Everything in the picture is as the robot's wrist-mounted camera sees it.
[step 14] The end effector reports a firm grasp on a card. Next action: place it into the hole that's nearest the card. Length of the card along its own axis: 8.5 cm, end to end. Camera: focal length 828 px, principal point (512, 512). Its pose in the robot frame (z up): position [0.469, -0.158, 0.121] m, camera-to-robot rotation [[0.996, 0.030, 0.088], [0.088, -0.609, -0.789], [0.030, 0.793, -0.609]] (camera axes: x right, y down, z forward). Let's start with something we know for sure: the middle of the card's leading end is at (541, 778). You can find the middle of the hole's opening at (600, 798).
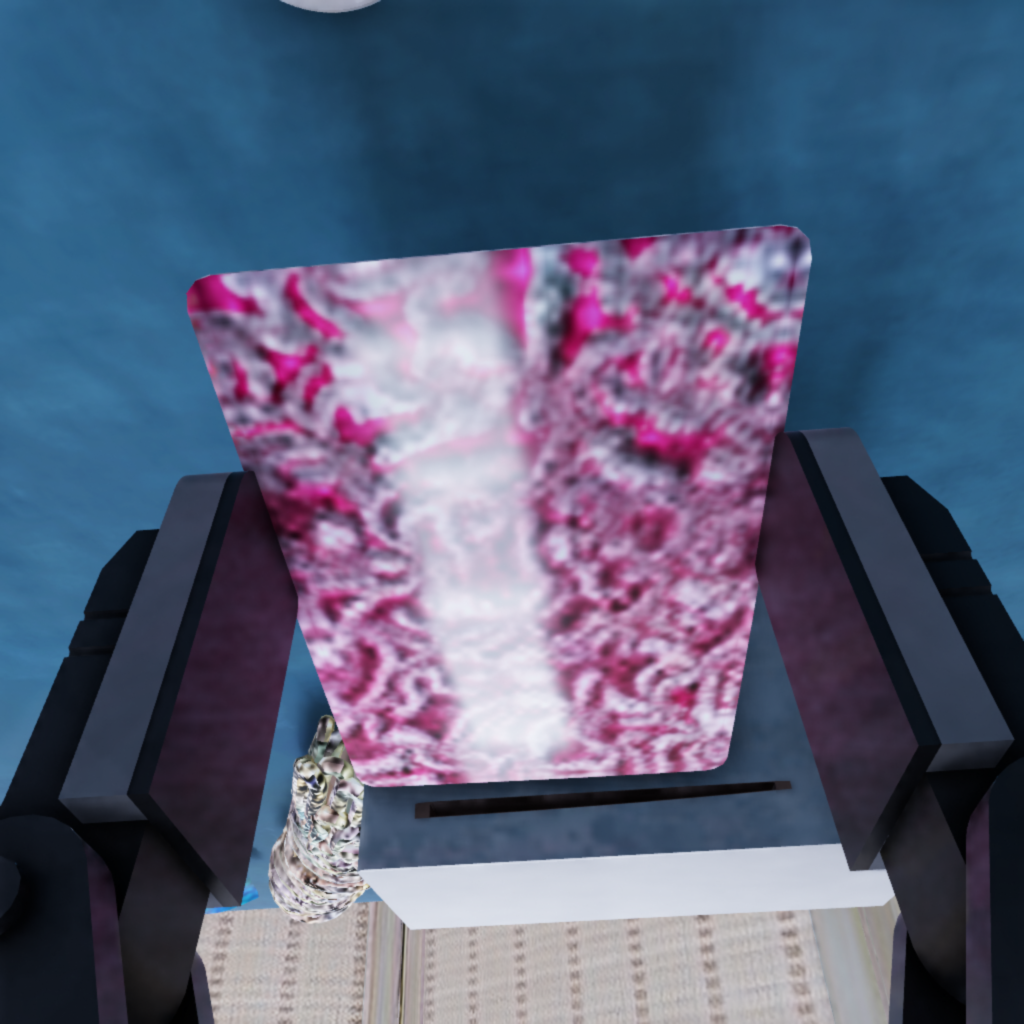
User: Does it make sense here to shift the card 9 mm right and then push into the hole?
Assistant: Not yet. Tilt the card's tail end 12° closer to the camera, pivoting on its leading end. Then make that move, and slide it straight in.

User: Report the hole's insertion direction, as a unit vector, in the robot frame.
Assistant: [0.18, -0.98, 0.00]

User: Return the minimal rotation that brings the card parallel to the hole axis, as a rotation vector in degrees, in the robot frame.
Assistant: [11, 2, 2]

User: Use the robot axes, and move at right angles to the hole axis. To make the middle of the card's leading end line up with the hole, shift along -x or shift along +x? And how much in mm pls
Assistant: +x, 9 mm

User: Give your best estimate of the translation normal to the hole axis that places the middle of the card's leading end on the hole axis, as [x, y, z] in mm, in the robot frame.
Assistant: [8.9, 1.7, -0.4]
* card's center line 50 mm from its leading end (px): (520, 542)
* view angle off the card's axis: 31°
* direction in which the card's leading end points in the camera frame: [0.07, 0.75, 0.65]
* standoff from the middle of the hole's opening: 13 mm
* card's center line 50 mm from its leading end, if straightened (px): (510, 615)
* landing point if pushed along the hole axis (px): (546, 804)
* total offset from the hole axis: 9 mm
